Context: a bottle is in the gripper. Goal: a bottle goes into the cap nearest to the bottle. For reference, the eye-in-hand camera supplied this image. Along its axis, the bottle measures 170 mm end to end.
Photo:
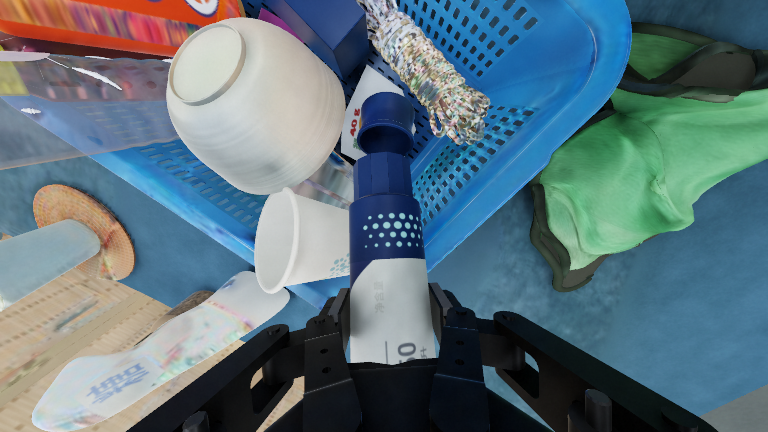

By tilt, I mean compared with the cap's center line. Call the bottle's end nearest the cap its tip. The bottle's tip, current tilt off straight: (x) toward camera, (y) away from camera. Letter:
x

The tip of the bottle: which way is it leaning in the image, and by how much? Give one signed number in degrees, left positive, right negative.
7°

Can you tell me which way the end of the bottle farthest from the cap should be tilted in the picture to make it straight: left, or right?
Left

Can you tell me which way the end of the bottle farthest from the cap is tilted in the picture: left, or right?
Right

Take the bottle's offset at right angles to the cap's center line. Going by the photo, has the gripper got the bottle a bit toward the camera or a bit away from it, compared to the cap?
A bit toward the camera, 13.7 mm.

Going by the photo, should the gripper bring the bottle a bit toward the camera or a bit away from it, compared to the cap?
A bit away from the camera, 13.7 mm.

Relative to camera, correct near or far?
Far
